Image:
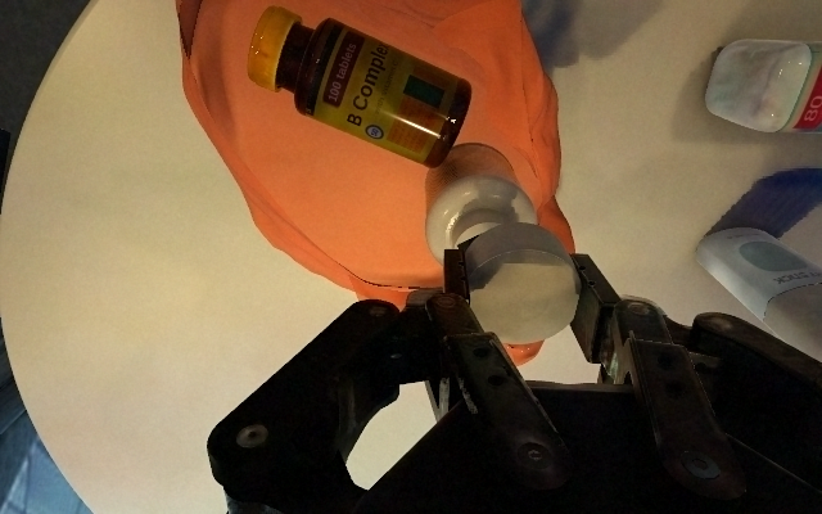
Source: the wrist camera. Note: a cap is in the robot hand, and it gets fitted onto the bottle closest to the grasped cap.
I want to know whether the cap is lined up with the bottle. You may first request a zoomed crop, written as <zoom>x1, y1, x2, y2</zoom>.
<zoom>410, 150, 660, 400</zoom>
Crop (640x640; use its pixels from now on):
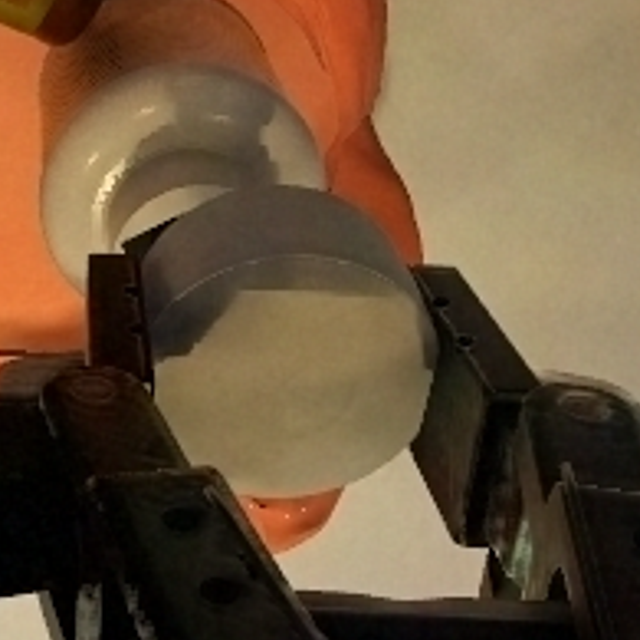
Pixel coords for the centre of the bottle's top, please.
[198, 264]
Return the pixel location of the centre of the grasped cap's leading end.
[267, 303]
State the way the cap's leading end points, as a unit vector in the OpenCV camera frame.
[0.06, -0.54, 0.84]
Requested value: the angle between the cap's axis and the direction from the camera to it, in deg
35.1
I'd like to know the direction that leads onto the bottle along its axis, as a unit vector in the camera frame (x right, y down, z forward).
[0.02, -0.47, 0.88]
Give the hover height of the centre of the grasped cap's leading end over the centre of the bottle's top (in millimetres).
42.2
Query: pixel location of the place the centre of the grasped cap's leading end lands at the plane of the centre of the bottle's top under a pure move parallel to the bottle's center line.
[223, 182]
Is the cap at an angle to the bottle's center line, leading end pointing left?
no
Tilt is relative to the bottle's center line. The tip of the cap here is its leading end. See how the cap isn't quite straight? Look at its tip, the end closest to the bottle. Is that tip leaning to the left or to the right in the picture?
Right
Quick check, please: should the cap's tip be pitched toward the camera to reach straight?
No
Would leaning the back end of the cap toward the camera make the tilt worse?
No
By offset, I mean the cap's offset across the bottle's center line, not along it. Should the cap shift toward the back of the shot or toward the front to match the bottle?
Toward the back
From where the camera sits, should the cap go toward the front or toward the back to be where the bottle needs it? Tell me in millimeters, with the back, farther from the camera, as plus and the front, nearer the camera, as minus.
+13.9 mm
